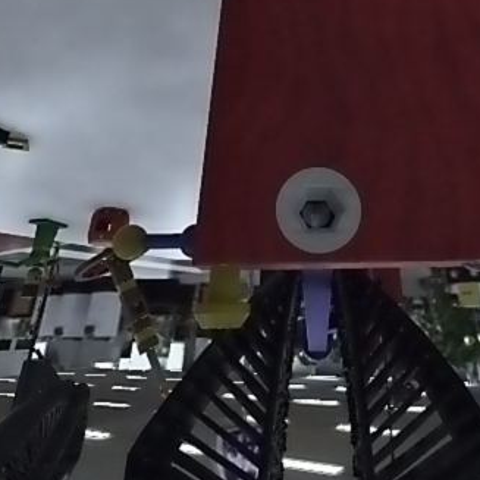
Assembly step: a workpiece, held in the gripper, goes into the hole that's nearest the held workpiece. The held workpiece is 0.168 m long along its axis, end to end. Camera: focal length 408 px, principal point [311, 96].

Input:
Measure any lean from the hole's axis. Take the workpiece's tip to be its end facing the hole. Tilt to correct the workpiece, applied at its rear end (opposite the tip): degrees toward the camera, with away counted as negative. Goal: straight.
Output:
-10°

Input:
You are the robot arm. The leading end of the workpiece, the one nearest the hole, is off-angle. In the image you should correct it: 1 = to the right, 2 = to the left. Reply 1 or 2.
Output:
1

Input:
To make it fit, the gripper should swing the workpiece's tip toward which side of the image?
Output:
Right

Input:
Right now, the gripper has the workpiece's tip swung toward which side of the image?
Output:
Left

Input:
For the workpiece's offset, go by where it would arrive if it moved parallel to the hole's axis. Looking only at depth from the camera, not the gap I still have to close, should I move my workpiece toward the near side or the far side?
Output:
Toward the near side.
